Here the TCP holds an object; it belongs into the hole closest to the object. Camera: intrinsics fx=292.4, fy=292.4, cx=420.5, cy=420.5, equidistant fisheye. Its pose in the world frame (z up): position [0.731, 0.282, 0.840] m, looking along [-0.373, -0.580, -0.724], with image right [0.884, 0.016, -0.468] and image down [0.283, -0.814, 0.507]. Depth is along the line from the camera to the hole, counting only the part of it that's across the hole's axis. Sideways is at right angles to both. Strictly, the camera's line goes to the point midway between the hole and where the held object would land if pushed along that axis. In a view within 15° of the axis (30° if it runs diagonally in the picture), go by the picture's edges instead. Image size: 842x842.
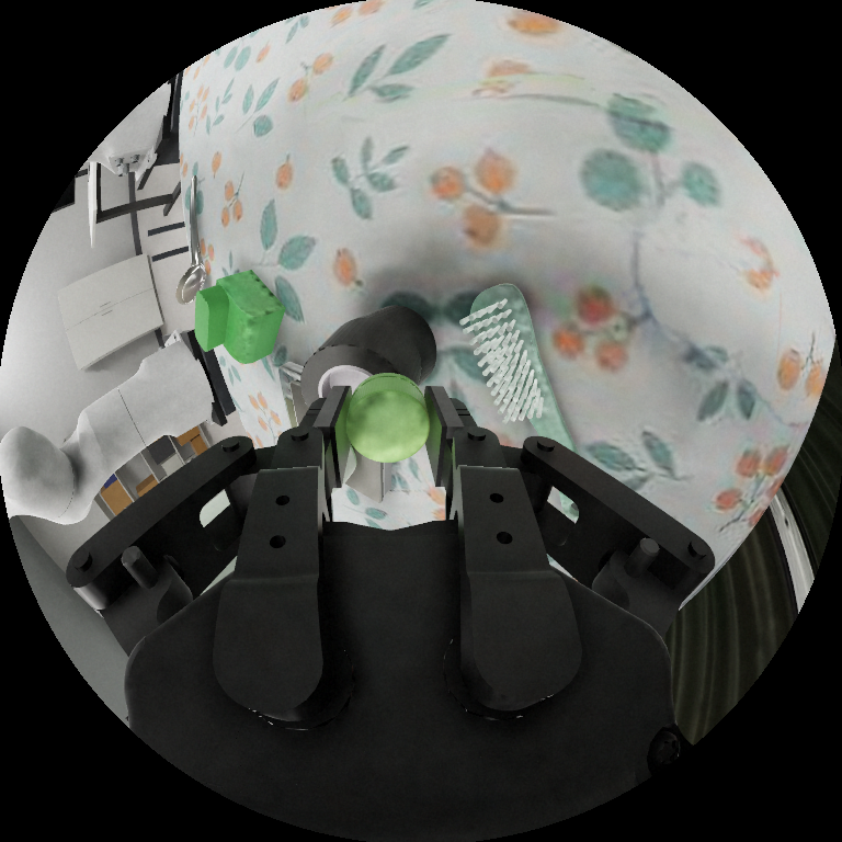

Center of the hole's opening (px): (352,398)
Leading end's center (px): (387,408)
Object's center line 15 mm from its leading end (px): (388,427)
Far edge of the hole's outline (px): (343,420)
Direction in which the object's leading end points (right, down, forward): [-0.11, -0.48, 0.87]
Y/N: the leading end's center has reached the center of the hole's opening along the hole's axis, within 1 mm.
No
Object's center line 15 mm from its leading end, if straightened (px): (378,433)
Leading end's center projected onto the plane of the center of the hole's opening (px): (397,384)
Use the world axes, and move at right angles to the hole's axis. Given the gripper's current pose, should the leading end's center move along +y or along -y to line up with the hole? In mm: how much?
-y, 9.6 mm
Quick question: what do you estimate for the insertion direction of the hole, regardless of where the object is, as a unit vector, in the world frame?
[-0.33, 0.07, -0.94]
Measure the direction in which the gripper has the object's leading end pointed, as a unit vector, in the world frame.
[-0.56, -0.11, -0.82]
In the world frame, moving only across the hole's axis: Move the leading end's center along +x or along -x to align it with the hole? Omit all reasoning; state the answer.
-x
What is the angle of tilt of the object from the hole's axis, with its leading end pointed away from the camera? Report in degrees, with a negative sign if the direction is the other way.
+16.3
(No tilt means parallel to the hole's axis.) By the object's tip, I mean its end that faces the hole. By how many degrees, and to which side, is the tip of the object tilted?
8.1° to the left
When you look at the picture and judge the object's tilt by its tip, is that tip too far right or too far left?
The tip is too far left.
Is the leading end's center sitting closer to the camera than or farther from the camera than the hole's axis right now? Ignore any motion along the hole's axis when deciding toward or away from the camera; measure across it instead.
Closer
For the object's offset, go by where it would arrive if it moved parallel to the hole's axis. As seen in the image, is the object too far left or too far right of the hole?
Too far right
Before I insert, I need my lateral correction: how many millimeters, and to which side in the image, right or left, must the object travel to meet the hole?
15.8 mm, left
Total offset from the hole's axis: 24.5 mm
